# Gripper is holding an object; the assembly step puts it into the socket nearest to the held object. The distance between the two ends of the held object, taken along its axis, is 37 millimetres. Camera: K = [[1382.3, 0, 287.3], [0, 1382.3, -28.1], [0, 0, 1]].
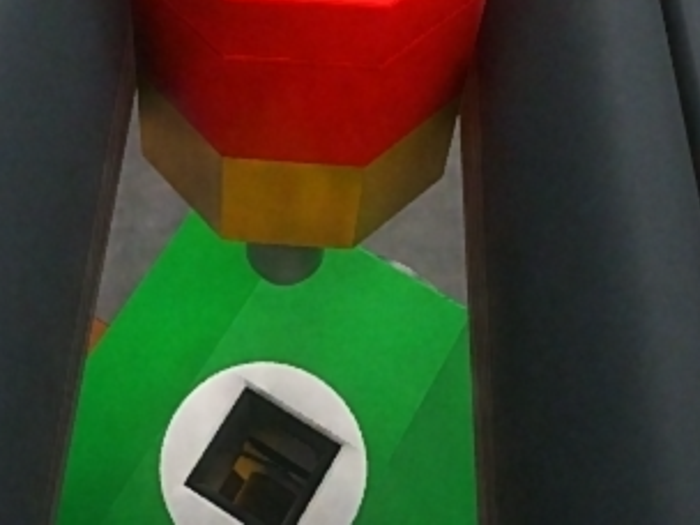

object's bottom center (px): [283, 263]
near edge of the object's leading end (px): [282, 296]
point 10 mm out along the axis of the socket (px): [265, 415]
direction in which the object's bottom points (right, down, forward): [-0.04, 0.64, 0.77]
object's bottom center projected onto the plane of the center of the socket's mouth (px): [282, 296]
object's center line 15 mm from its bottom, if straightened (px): [289, 155]
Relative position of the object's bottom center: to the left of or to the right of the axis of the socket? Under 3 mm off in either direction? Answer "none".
none
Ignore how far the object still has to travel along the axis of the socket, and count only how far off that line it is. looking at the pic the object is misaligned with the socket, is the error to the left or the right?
to the right
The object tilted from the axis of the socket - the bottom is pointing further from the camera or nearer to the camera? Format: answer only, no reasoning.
nearer
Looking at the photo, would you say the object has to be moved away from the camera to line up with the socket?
No
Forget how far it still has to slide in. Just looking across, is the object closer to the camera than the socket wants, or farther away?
farther away
